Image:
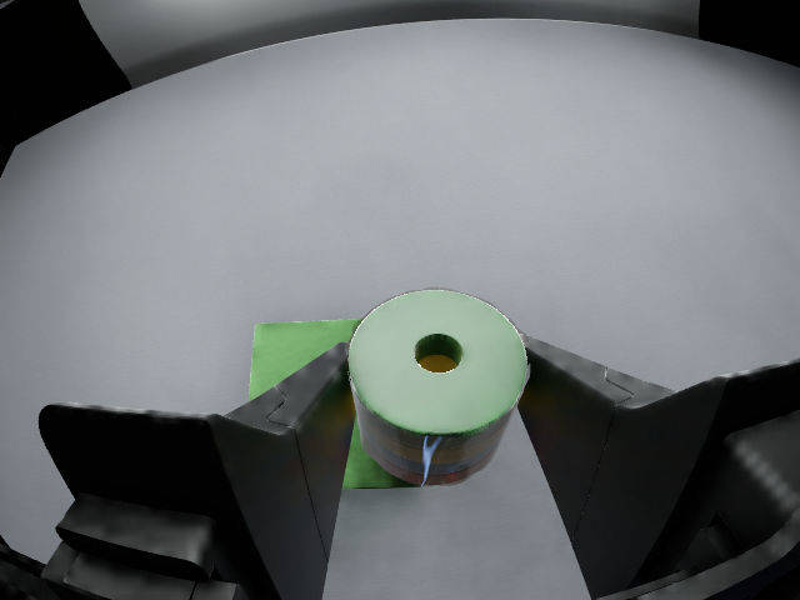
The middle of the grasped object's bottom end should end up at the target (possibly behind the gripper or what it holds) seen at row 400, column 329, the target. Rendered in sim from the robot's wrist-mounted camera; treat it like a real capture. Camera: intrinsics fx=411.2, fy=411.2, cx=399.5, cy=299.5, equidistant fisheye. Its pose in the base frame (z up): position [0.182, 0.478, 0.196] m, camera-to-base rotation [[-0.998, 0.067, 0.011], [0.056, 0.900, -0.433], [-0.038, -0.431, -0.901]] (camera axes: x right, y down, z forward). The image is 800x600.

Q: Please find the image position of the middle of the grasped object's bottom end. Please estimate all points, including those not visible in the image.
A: (431, 417)

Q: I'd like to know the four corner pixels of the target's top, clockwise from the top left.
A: (251, 323), (414, 313), (426, 484), (244, 485)

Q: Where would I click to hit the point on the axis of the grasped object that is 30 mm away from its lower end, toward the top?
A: (437, 359)

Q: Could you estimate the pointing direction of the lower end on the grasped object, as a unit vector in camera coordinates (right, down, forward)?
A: [0.02, 0.70, 0.72]

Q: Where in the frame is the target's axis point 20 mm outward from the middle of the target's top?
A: (316, 386)

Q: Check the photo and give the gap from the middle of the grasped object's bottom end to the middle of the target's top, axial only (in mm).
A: 13.9 mm

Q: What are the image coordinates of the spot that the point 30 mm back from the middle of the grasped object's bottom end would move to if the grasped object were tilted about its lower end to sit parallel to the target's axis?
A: (435, 397)

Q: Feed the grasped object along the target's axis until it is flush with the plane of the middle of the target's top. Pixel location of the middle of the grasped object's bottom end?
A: (429, 424)

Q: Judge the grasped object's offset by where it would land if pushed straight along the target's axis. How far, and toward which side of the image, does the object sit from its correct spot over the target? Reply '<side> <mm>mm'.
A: right 33.7mm

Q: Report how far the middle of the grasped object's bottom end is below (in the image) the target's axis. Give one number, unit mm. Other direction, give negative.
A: 8.3

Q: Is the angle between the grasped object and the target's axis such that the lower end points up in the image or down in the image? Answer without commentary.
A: down

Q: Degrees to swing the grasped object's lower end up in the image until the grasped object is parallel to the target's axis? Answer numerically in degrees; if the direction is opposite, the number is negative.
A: 19

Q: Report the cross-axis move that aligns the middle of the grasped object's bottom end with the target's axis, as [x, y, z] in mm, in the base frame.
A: [33.2, -10.2, 0.0]

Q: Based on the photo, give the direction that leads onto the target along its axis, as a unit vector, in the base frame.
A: [0.00, 0.00, -1.00]

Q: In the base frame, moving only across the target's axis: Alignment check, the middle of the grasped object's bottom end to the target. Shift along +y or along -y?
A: -y

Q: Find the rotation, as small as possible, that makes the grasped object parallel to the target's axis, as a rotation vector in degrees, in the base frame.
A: [-19, 2, 0]
